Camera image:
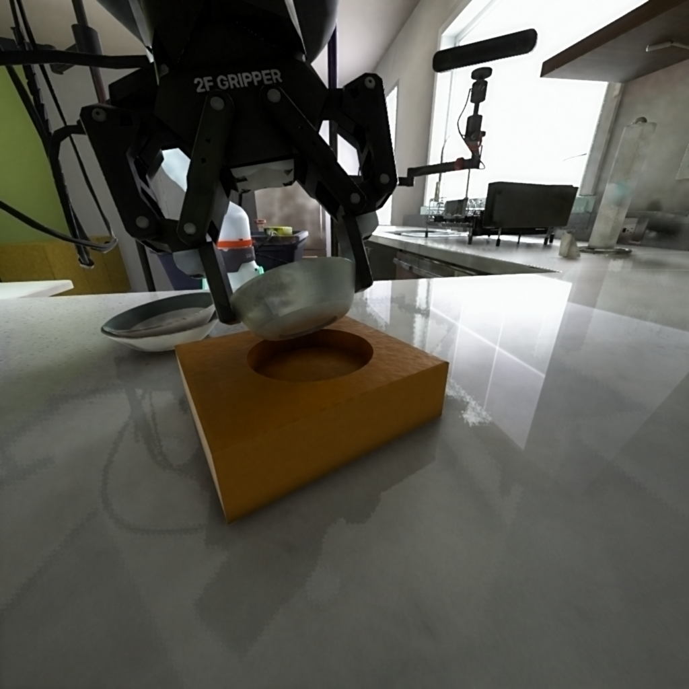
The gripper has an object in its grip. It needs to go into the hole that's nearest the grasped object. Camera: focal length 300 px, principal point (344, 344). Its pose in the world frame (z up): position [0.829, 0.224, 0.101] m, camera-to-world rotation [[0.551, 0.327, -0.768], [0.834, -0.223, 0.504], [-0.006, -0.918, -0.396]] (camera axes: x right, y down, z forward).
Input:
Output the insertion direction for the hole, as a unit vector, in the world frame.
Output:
[0.00, 0.00, -1.00]

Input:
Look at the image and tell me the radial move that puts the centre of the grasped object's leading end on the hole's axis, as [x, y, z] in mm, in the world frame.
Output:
[0.0, 1.0, 0.0]

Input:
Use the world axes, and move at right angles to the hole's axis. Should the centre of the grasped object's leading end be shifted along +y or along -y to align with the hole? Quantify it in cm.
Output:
+y, 0.1 cm

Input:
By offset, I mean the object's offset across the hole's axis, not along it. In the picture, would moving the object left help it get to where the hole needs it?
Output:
No

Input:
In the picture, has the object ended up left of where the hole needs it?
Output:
Yes

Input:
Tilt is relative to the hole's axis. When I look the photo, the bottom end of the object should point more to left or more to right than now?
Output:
left

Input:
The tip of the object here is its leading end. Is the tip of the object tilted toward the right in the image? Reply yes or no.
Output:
yes

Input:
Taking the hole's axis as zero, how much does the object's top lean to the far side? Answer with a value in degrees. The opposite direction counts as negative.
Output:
31

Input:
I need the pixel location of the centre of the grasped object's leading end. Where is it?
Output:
(308, 327)

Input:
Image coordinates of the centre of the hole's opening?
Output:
(311, 350)

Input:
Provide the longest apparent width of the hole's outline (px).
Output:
127 px

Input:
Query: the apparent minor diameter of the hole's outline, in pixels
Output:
52 px

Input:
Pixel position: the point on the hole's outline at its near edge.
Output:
(313, 381)

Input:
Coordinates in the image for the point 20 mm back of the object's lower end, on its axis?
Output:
(296, 292)

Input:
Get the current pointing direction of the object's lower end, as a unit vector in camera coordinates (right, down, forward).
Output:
[0.34, 0.93, -0.10]

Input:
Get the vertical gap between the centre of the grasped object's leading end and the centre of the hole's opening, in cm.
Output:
1.3 cm

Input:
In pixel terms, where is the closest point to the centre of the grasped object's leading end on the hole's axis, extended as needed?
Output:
(310, 327)

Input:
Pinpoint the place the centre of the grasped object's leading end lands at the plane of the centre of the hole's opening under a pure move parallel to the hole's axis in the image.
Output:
(309, 350)
